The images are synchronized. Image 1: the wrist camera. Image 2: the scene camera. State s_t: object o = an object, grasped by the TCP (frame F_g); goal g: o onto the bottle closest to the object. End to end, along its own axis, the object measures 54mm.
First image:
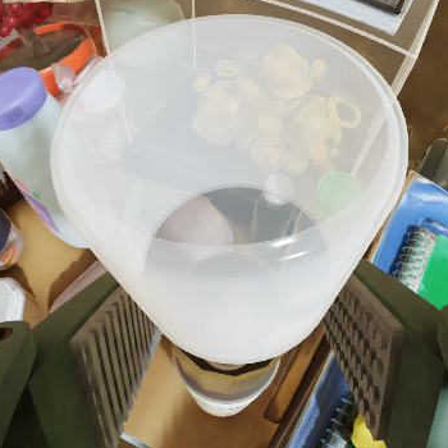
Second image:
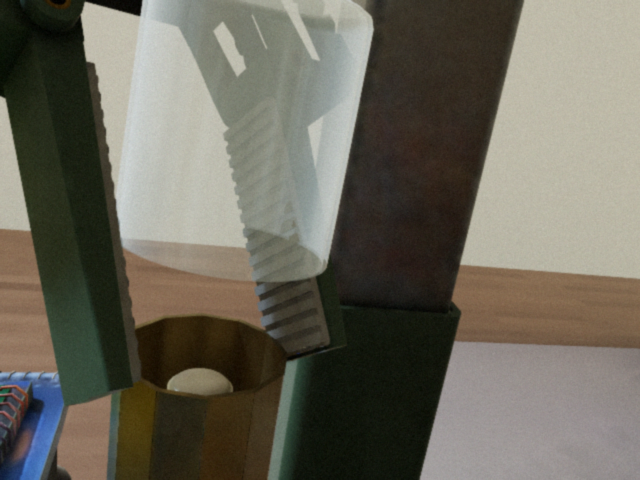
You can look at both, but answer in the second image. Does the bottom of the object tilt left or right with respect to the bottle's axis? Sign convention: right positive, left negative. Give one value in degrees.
-3
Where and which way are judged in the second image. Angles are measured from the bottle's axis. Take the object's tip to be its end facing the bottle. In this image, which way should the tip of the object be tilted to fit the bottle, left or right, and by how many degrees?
Right, 3 degrees
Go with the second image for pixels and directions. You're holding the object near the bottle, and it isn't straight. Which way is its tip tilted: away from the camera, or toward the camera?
toward
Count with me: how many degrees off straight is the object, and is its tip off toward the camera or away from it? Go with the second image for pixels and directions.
4 degrees, toward the camera.
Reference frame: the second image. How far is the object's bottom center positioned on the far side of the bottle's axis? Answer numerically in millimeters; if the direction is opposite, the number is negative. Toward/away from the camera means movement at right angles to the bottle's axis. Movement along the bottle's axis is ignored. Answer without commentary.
-3.0
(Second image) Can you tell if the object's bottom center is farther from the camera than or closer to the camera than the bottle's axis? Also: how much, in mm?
3.0 mm closer
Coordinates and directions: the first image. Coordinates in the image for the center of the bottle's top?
(231, 313)
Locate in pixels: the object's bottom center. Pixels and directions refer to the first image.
(236, 266)
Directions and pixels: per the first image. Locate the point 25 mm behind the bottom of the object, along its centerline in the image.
(233, 215)
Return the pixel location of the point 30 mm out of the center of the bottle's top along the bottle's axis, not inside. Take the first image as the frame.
(236, 276)
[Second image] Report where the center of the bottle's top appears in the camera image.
(204, 350)
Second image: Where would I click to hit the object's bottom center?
(222, 246)
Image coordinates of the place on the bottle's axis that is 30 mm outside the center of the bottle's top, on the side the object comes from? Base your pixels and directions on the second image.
(217, 232)
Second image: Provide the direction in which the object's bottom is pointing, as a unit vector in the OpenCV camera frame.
[-0.20, 0.95, 0.22]
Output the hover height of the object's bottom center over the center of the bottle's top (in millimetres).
28.0
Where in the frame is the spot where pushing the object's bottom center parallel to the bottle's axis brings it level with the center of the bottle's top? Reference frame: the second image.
(210, 357)
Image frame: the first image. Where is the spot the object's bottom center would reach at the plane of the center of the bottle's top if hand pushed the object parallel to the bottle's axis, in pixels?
(232, 303)
